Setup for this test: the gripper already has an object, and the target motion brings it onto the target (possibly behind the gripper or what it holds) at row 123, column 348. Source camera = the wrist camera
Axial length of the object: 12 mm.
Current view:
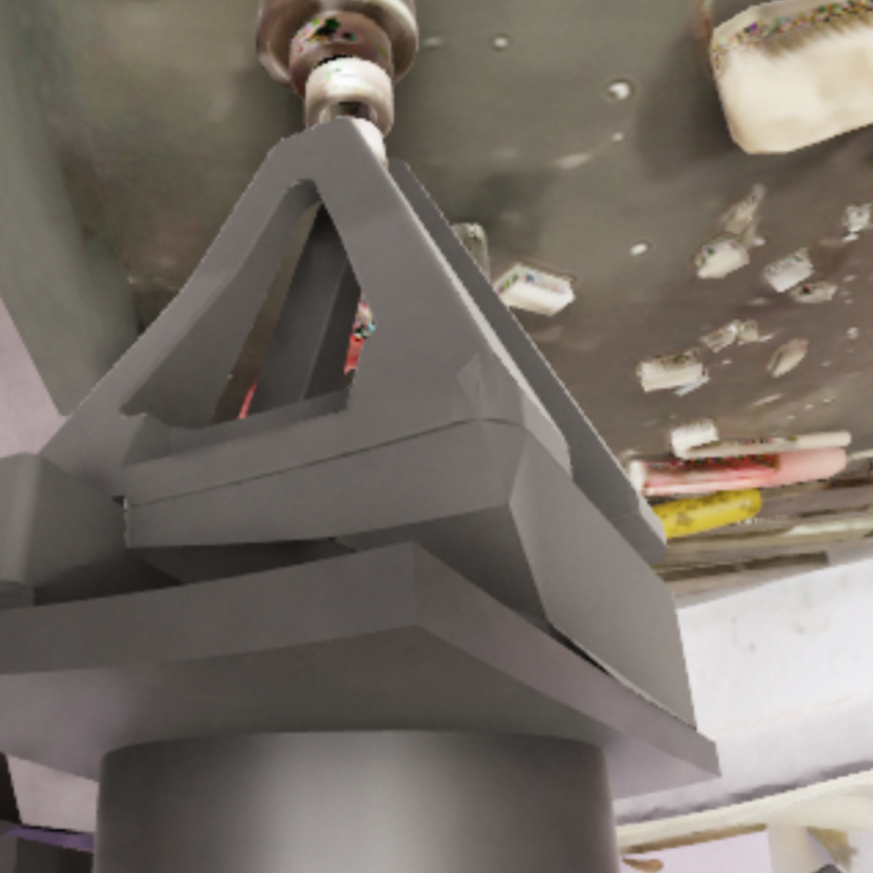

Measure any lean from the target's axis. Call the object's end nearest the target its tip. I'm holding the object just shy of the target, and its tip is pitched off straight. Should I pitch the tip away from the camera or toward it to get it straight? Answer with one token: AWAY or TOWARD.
TOWARD

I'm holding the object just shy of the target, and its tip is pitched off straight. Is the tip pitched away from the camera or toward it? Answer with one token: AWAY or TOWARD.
AWAY

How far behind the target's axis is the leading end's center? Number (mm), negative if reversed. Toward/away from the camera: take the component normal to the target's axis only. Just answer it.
-2.9
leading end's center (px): (349, 139)
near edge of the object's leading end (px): (348, 114)
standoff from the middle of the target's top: 6.4 mm
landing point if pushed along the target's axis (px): (348, 112)
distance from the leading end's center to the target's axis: 2.9 mm
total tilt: 7°
